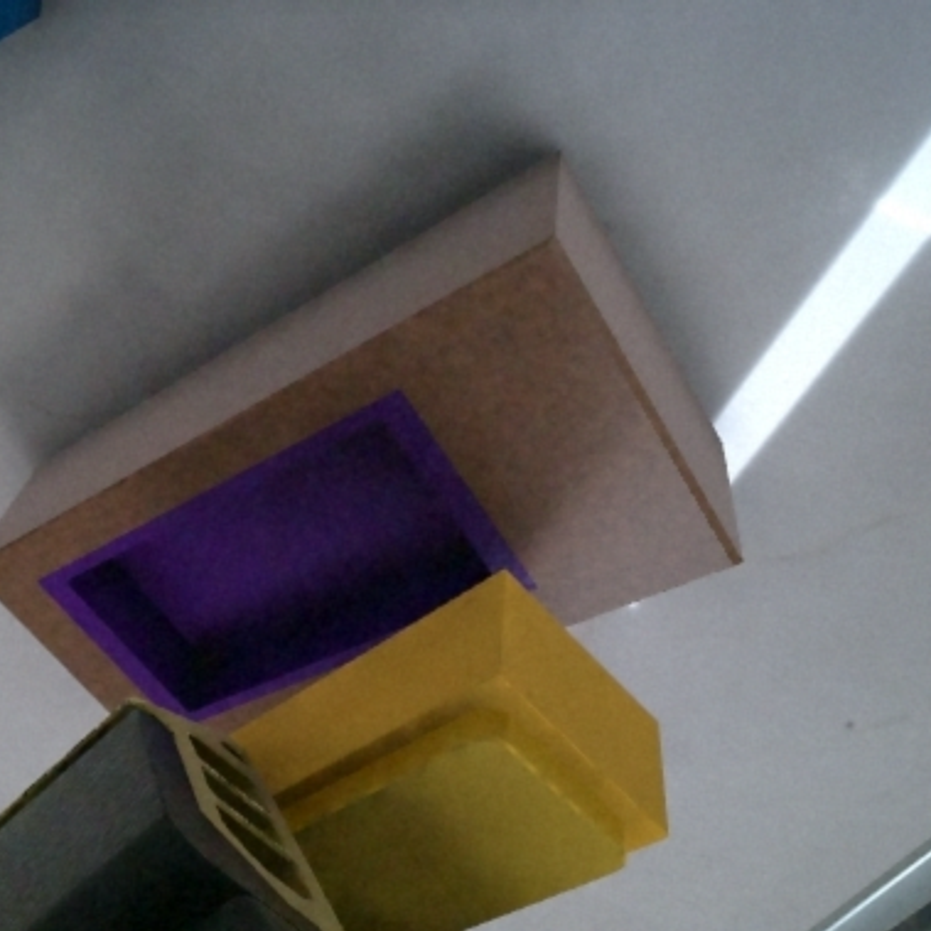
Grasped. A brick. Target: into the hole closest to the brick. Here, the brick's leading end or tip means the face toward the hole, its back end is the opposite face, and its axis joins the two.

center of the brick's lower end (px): (397, 747)
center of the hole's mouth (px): (272, 584)
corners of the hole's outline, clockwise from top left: (65, 581), (381, 417), (502, 588), (188, 713)
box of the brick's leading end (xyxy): [172, 567, 660, 881]
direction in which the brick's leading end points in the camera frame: [0.19, -0.62, 0.76]
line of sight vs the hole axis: 41 degrees
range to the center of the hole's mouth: 18.8 cm
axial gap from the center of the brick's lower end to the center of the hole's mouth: 34.1 mm
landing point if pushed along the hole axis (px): (424, 597)
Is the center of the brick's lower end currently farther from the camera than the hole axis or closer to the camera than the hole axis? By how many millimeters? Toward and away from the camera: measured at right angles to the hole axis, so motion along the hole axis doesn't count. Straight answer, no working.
6.0 mm closer
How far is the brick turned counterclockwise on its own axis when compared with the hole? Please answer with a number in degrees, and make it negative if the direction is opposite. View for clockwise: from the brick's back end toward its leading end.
9
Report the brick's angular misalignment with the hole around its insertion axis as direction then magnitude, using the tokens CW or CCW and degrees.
CCW 9
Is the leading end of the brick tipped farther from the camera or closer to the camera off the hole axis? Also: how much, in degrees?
0 degrees
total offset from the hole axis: 25.8 mm
